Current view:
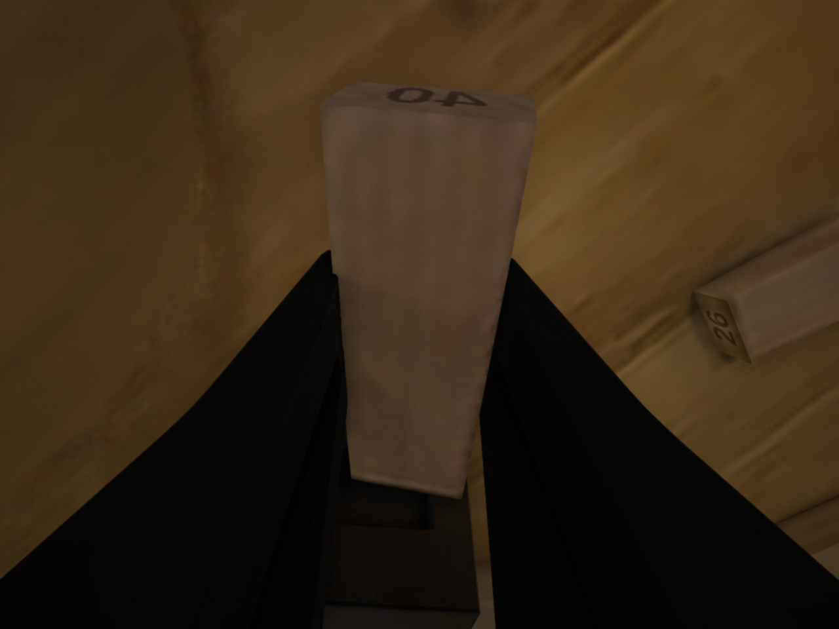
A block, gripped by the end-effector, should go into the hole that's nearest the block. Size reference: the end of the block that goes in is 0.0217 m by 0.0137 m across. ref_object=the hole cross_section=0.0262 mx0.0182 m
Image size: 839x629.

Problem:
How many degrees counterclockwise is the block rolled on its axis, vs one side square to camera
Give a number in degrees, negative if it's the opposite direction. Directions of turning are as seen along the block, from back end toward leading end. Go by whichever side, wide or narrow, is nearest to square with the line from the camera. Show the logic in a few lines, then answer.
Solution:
Across its leading end, its midline runs from [360, 450] to [465, 469]
Square to the camera, that would run from [358, 456] to [465, 463]
So it's rolled about 7° clockwise
=> -7

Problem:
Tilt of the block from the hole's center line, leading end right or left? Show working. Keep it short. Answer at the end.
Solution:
Leading end at [412, 459]
50 mm back along its center line: [426, 233]
If it were straight, that would be at [460, 236]
The difference has a component of 34.1 px left
At about 7.63 px/mm, that's 34.1 / 7.63 = 4.5 mm
Its back end leans asin(4.5 / 50) = 5° that way, so its leading end points right
=> right

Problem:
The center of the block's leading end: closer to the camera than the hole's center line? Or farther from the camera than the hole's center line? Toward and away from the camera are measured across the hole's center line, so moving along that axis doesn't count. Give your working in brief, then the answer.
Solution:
Leading end at [412, 459], hole at [376, 485]
Gap along the axis ≈ 13.9 mm
Pushed straight in, it lands at [404, 496]
Its miss has a component of 6.0 px closer to the camera
Scale that way ≈ 4.21 px/mm
Offset = 6.0 / 4.21 = 1.4 mm
=> closer

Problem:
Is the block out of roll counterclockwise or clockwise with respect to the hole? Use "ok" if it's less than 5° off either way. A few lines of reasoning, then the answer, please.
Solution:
Across its leading end, its midline runs from [360, 450] to [465, 469]
Matched to the hole, that would run from [358, 458] to [465, 461]
So it's rolled about 10° clockwise
=> clockwise

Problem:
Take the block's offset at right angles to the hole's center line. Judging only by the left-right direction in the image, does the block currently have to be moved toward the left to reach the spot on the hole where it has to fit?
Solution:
Yes

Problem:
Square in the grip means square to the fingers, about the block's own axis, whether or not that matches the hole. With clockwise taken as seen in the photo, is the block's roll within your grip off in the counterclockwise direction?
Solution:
No

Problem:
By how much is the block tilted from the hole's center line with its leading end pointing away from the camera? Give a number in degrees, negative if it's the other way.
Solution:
1
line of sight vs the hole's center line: 31°
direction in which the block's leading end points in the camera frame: [-0.05, 0.79, 0.61]
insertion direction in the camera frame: [-0.14, 0.79, 0.60]
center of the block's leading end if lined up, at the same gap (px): [381, 448]
